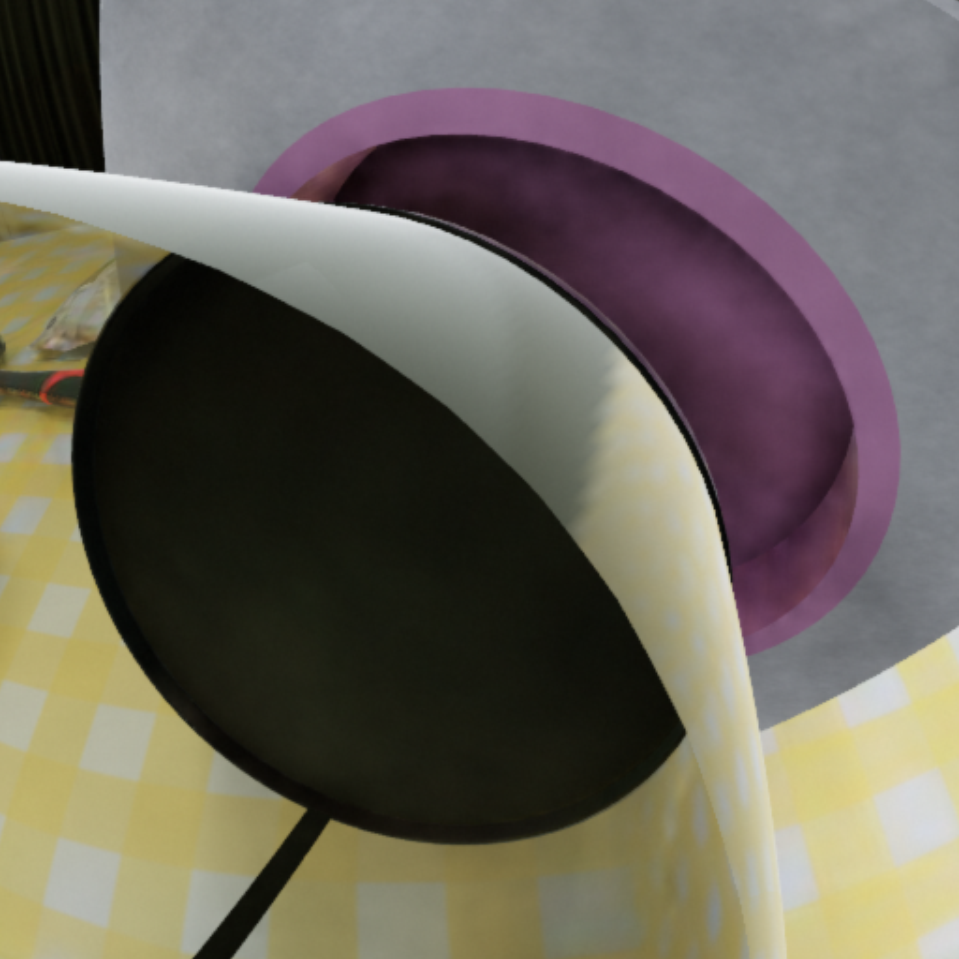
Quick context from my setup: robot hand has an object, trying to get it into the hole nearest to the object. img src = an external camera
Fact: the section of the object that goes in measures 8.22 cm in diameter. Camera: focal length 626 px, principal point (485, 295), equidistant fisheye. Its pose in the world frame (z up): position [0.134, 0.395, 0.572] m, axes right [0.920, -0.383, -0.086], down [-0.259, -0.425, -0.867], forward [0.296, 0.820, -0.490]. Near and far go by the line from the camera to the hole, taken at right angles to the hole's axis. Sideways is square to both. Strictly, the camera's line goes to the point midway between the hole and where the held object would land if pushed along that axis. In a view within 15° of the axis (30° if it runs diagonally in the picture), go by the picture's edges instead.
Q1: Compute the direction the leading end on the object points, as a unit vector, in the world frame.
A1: [0.54, 0.72, -0.44]
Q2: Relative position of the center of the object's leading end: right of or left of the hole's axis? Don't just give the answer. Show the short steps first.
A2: Leading end at (345, 578), hole at (503, 471)
Gap along the axis ≈ 21.6 mm
Pushed straight in, it lands at (438, 458)
Its miss has a component of 60.5 px left
Scale that way ≈ 7.75 px/mm
Offset = 60.5 / 7.75 = 7.8 mm
=> left
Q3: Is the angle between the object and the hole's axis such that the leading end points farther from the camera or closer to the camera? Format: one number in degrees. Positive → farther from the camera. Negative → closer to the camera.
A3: 28
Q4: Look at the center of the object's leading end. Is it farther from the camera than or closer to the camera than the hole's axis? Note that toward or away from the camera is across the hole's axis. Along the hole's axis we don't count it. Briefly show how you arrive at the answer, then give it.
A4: Leading end at (345, 578), hole at (503, 471)
Gap along the axis ≈ 21.6 mm
Pushed straight in, it lands at (438, 458)
Its miss has a component of 26.3 px farther from the camera
Scale that way ≈ 4.6 px/mm
Offset = 26.3 / 4.6 = 5.7 mm
=> farther
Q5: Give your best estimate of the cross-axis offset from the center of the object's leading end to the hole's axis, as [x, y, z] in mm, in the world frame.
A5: [6.3, -7.2, 1.2]
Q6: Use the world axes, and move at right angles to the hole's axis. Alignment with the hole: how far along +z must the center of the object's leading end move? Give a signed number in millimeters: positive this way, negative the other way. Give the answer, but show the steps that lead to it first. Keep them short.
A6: Move right ≈ 7.8 mm, along [0.58, -0.66, -0.49]
Move farther from the camera ≈ -5.7 mm, along [-0.32, 0.37, -0.87]
z: 7.8 × -0.49 + -5.7 × -0.87 = 1.1 mm
=> 1.1
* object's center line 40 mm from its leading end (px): (95, 810)
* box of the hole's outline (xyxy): [246, 137, 856, 656]
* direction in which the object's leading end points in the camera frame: [0.26, -0.07, 0.96]
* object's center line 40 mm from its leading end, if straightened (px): (120, 851)
